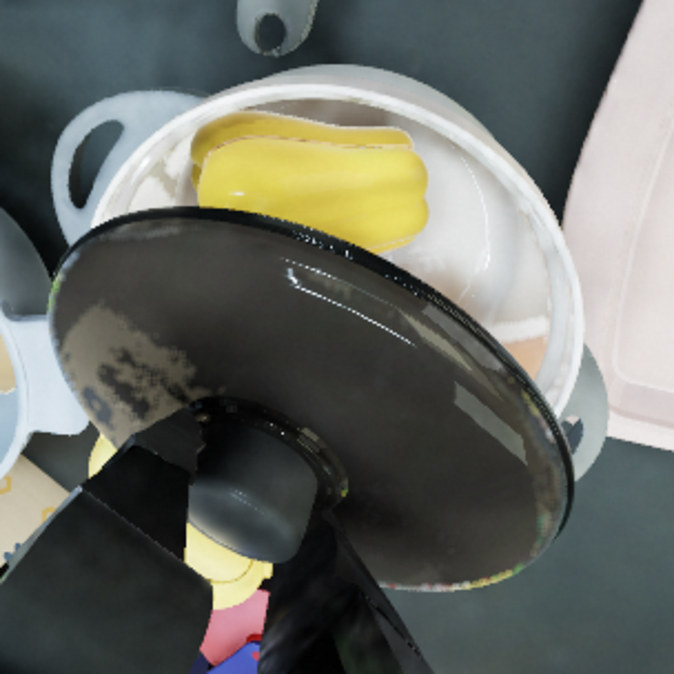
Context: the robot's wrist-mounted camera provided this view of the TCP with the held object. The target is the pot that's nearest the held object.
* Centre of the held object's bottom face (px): [280, 408]
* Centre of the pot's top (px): [308, 329]
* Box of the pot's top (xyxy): [83, 85, 584, 520]
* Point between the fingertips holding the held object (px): [241, 475]
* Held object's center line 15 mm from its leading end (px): [253, 468]
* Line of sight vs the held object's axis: 59°
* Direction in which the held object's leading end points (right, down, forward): [0.43, -0.62, 0.65]
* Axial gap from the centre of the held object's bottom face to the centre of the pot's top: 20 mm
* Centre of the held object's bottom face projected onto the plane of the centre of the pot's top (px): [296, 357]
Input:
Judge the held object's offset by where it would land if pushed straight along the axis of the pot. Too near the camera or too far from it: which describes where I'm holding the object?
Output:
Too far from it.
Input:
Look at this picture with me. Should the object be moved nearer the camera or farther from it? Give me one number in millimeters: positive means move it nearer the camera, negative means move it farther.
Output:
+9 mm
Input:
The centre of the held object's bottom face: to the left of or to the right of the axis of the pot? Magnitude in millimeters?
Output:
1 mm left
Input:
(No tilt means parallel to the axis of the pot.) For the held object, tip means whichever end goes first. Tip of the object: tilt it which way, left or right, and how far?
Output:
6° to the left
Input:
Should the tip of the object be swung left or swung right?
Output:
It should be swung left.
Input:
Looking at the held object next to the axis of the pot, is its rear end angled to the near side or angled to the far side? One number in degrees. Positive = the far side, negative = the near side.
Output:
20
